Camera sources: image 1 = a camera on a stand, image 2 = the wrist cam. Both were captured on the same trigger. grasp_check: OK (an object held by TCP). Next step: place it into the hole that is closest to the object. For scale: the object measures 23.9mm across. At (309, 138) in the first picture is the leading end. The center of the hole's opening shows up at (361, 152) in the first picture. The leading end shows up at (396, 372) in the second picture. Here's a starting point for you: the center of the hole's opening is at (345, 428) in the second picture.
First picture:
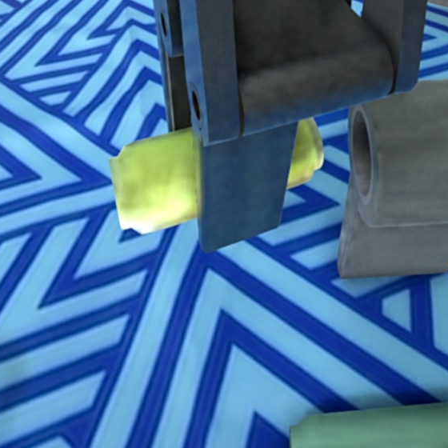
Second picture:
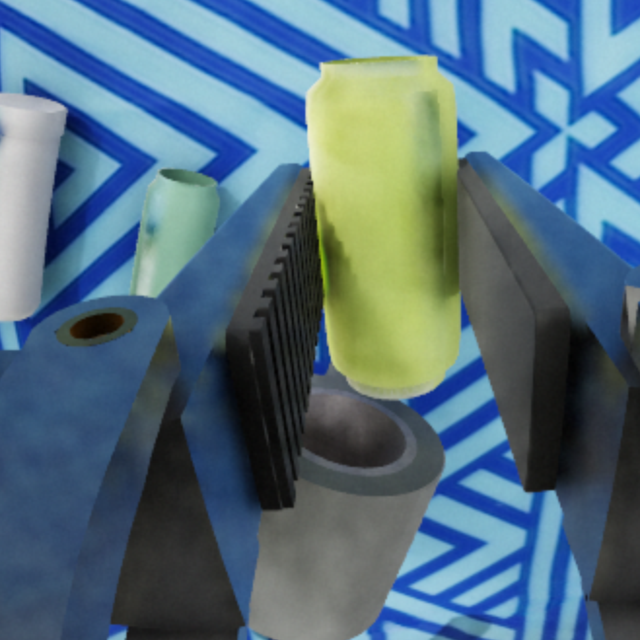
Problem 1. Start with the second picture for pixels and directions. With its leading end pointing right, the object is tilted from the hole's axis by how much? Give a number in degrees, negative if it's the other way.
19
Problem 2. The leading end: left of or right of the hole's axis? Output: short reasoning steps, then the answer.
Leading end at (396, 372), hole at (345, 428)
Gap along the axis ≈ 14.8 mm
Pushed straight in, it lands at (373, 436)
Its miss has a component of 29.5 px right
Scale that way ≈ 5.15 px/mm
Offset = 29.5 / 5.15 = 5.7 mm
Answer: right
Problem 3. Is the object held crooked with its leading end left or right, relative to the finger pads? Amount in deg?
0°
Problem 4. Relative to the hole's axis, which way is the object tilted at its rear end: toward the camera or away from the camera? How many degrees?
7° toward
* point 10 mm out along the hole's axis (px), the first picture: (327, 154)
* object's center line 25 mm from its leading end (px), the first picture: (230, 161)
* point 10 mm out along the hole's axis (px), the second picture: (359, 385)
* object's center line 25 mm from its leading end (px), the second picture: (388, 245)
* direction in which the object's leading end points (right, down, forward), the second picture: [0.05, 0.94, 0.33]
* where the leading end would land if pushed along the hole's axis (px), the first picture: (357, 136)
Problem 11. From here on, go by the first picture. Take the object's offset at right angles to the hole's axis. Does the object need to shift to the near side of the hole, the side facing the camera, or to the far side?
near
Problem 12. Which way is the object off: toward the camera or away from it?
Away from the camera, 3.4 mm.
